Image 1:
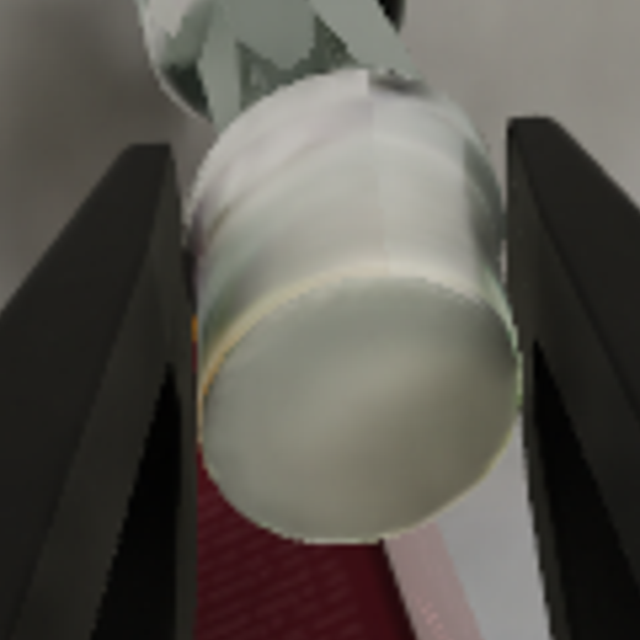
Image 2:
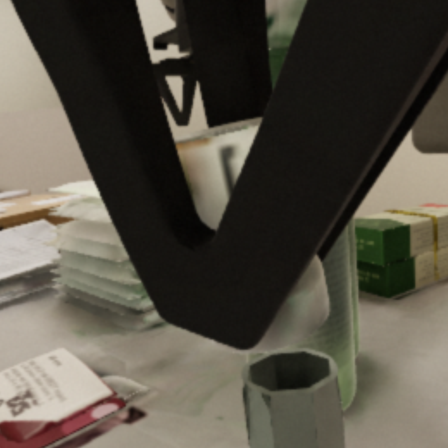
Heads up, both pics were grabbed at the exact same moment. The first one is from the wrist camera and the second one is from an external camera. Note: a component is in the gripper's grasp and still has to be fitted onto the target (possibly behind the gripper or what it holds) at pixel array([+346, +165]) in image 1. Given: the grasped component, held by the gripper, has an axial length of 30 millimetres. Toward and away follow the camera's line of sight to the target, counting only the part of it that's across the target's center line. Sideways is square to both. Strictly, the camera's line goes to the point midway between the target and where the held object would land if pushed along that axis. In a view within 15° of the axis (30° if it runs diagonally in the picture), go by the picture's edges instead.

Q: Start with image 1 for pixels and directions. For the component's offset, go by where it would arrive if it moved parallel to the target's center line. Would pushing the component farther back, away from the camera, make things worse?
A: No
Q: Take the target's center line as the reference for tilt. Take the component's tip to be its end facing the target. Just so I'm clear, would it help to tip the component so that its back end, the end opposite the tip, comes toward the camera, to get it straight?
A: No
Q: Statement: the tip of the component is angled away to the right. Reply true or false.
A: true
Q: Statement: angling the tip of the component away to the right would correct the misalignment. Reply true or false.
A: false
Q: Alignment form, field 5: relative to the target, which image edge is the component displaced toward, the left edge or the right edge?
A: Left edge
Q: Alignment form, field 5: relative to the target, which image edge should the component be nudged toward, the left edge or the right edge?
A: Right edge
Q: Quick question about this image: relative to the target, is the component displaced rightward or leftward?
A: It's displaced leftward.
